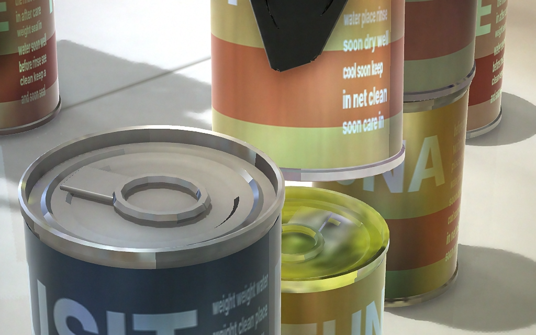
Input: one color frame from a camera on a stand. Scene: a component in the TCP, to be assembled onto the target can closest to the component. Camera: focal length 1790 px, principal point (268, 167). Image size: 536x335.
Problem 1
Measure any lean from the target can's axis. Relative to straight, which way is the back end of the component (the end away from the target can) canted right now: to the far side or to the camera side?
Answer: Far side
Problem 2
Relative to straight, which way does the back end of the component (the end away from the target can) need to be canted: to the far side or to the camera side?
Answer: Camera side
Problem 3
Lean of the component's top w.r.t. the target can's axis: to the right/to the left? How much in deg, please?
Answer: 0.2° left
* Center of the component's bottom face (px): (307, 155)
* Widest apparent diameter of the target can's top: 190 px
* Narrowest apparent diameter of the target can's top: 95 px
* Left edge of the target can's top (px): (198, 228)
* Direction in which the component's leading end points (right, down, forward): [-0.01, 0.96, 0.27]
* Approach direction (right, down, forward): [-0.01, 0.88, 0.47]
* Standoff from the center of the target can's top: 24 mm
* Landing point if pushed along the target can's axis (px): (305, 229)
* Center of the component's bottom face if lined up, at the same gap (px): (295, 155)
